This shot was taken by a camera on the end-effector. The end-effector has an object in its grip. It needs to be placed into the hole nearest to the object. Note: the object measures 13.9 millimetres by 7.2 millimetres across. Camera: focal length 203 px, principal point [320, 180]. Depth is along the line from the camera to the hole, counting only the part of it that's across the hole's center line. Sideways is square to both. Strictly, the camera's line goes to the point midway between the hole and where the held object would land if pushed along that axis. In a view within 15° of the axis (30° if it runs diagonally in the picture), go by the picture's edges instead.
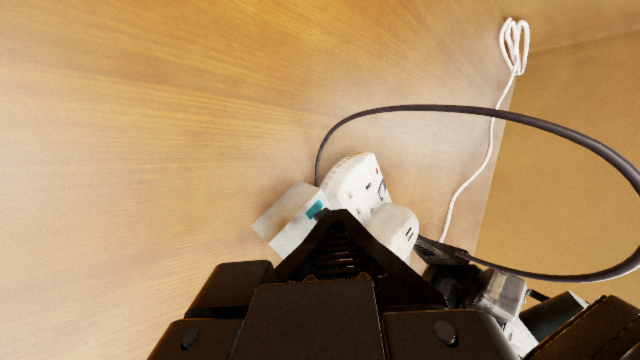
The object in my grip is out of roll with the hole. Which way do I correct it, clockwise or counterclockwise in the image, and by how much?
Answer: Counterclockwise, by 16°.
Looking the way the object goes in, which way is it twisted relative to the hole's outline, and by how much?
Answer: Clockwise, 16°
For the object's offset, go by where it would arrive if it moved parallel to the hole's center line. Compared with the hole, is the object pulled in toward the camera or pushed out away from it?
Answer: Pushed out
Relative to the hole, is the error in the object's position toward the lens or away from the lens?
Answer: Away from the lens
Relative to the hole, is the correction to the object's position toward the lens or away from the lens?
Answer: Toward the lens
